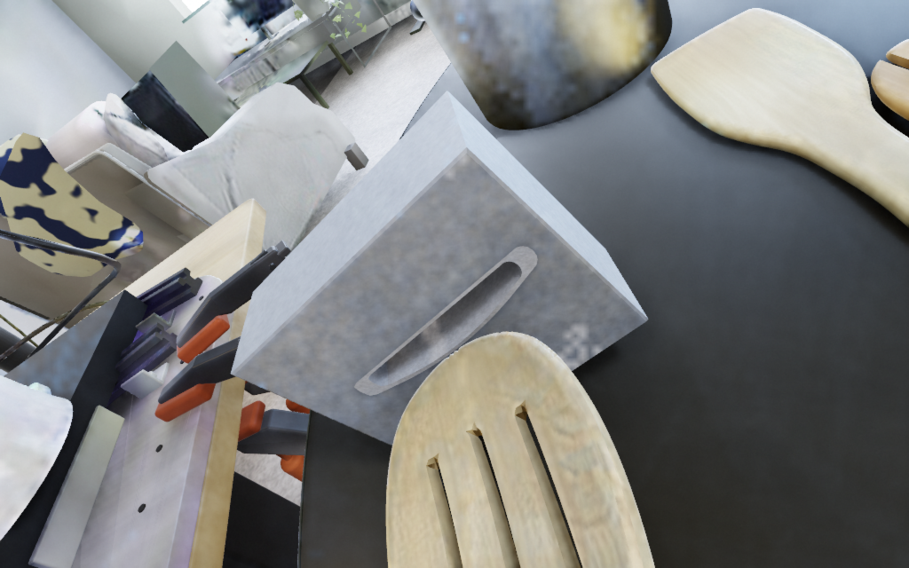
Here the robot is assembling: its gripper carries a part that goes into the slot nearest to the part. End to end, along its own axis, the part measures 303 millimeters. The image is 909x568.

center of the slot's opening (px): (446, 332)
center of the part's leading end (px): (454, 354)
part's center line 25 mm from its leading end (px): (474, 438)
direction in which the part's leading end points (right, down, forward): [-0.19, -0.66, 0.73]
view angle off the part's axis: 51°
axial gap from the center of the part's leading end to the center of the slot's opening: 12.9 mm
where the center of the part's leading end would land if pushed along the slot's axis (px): (448, 320)
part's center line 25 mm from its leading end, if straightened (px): (468, 436)
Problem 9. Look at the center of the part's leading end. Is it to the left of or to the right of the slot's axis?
right
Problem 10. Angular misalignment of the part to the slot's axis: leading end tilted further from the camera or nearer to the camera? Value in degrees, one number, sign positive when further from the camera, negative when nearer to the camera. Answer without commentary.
-3
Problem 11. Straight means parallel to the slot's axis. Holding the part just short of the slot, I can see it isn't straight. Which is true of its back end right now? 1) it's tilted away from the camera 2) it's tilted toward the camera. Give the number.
1
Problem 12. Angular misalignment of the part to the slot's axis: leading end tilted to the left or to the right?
left
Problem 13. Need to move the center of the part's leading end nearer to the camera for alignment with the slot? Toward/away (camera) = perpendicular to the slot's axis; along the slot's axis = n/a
no
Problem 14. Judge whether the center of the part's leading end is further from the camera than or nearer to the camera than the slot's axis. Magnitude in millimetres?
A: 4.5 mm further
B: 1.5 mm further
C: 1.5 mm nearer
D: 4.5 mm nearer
D
